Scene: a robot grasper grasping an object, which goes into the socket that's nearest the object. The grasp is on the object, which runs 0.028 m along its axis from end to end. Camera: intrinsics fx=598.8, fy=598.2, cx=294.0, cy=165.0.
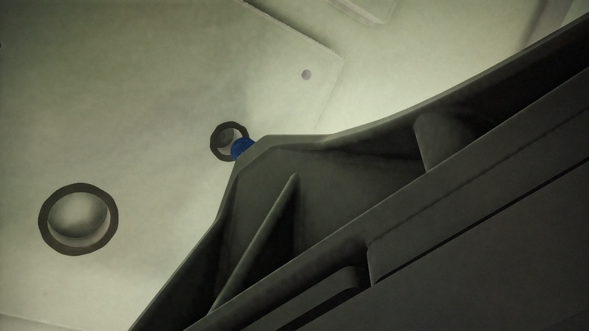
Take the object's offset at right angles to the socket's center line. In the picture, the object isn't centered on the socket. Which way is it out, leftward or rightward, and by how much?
Rightward, 2 mm

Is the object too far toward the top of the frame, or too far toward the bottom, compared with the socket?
Too far toward the bottom

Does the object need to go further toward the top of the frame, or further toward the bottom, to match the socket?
Further toward the top

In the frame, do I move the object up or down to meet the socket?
up
